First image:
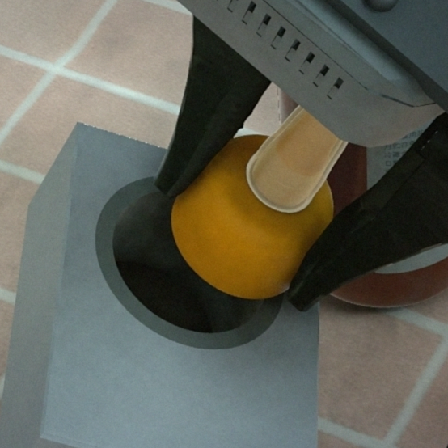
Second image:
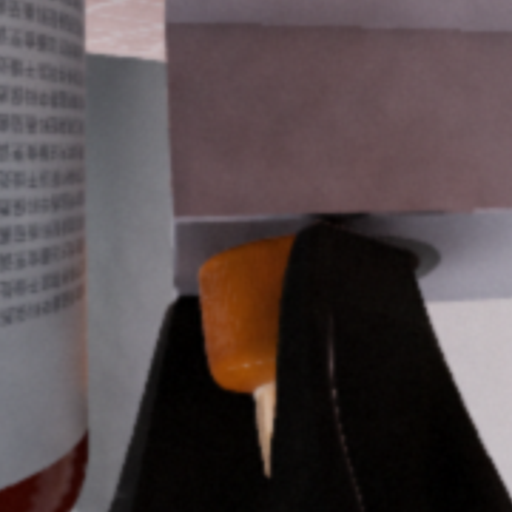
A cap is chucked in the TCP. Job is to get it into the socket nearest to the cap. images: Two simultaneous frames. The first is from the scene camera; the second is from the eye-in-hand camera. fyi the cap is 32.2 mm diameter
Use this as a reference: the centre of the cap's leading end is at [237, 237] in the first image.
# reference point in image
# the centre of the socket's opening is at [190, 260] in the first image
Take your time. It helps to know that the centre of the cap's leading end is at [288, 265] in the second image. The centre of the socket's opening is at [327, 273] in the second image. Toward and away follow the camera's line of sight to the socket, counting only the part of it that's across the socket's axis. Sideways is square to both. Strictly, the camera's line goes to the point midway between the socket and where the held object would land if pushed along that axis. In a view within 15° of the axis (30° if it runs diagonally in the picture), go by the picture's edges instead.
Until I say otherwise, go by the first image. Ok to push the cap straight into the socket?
No. Shift the cap 5.1 mm to the left and 12.6 mm nearer to the camera. Then slide it straight in.
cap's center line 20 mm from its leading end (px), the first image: [276, 188]
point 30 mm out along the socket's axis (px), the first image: [246, 183]
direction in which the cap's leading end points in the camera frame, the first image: [-0.35, 0.55, 0.76]
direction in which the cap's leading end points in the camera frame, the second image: [-0.13, -0.94, 0.31]
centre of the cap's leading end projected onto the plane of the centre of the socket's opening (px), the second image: [288, 259]
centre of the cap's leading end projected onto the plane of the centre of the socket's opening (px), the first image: [235, 239]

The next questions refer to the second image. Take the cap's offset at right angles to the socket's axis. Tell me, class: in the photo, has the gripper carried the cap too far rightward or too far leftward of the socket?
It has carried it too far leftward.

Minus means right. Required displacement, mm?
-7.1 mm
